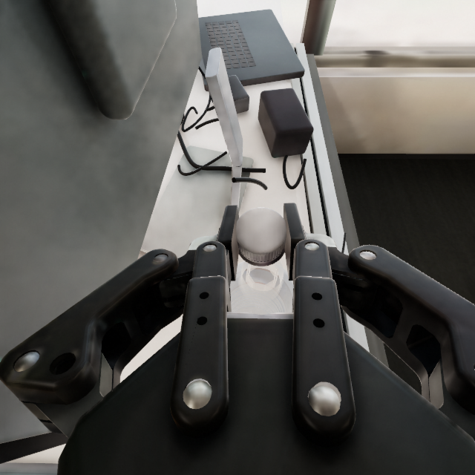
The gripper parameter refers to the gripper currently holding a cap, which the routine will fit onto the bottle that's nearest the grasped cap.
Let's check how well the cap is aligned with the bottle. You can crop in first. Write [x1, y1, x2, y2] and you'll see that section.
[210, 220, 310, 320]
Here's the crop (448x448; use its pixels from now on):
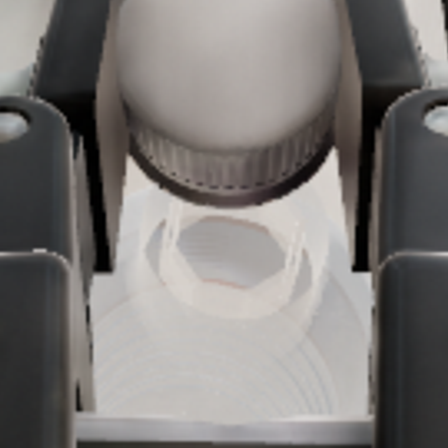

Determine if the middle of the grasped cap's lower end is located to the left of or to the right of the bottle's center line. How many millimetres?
left, 3.6 mm

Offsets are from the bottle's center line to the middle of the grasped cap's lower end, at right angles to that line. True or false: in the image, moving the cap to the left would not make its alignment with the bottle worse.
False

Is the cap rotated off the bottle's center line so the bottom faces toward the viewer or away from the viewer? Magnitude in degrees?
away, 7 deg
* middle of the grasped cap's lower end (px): (228, 102)
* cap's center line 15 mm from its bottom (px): (226, 46)
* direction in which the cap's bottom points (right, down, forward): [0.09, 0.42, 0.90]
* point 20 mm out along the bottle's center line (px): (246, 169)
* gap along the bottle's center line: 36.6 mm
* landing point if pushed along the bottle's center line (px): (210, 226)
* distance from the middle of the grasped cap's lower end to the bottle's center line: 3.6 mm
